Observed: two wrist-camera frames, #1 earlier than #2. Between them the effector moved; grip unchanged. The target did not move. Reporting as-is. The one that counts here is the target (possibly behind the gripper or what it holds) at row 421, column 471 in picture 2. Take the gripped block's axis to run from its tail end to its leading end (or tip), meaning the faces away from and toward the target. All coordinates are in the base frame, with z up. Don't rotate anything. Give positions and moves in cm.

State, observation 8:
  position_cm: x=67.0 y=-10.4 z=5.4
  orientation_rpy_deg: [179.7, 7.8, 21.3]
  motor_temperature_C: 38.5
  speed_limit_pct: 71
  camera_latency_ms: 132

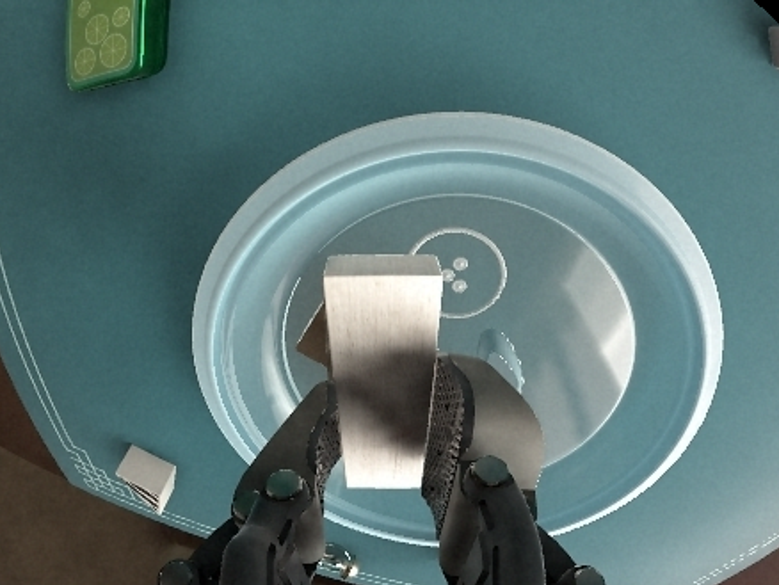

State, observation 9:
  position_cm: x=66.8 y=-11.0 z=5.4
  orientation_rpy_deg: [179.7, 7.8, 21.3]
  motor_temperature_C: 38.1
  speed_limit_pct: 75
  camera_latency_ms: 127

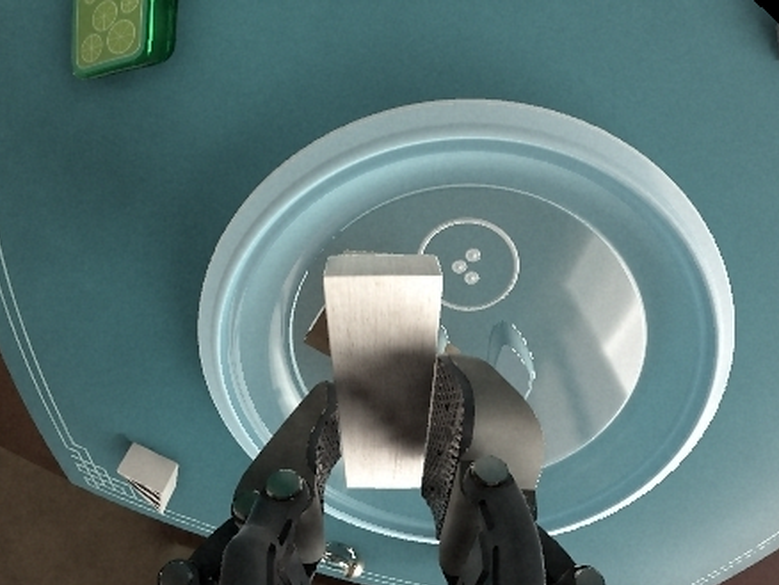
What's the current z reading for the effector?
5.4
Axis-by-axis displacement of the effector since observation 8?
x=-0.2 y=-0.6 z=0.0
